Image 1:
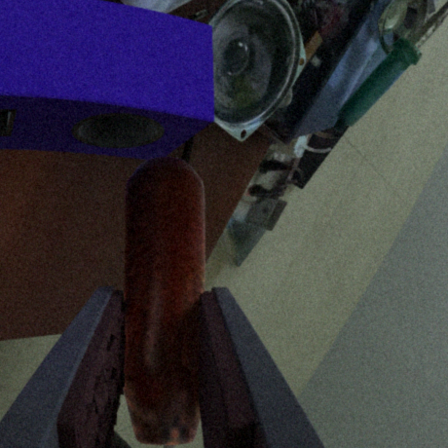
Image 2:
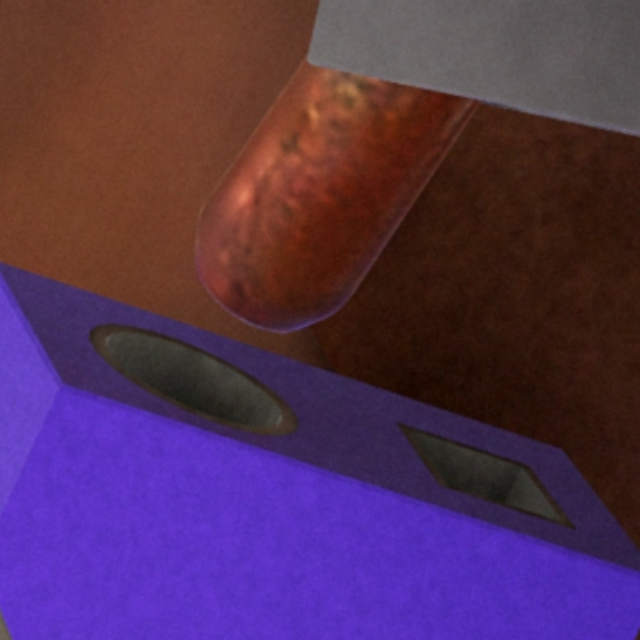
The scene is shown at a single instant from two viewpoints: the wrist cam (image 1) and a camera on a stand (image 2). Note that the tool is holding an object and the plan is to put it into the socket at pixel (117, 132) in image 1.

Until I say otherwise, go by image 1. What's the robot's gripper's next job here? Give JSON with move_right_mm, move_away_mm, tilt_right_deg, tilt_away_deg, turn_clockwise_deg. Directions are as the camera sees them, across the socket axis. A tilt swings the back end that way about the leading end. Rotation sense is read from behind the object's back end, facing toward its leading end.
{"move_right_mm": -12.1, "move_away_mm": 14.7, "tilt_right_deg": 1, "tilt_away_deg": 11, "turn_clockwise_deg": 0}
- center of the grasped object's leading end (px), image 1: [165, 167]
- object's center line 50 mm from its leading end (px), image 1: [161, 379]
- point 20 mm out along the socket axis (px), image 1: [116, 199]
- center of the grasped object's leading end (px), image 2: [242, 300]
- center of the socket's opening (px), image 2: [193, 379]
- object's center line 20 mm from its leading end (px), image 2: [344, 153]
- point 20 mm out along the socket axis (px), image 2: [268, 219]
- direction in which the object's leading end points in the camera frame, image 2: [-0.49, 0.74, 0.45]
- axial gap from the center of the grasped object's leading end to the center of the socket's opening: 16 mm
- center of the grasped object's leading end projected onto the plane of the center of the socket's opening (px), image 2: [182, 428]
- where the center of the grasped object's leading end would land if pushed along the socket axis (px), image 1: [165, 109]

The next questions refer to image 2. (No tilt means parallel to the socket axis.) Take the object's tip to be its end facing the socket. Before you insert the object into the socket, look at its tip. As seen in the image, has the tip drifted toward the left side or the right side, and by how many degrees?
The left side, 9 degrees

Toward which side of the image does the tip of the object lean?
Left

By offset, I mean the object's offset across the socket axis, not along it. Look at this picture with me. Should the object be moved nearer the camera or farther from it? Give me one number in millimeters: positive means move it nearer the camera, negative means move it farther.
-19 mm
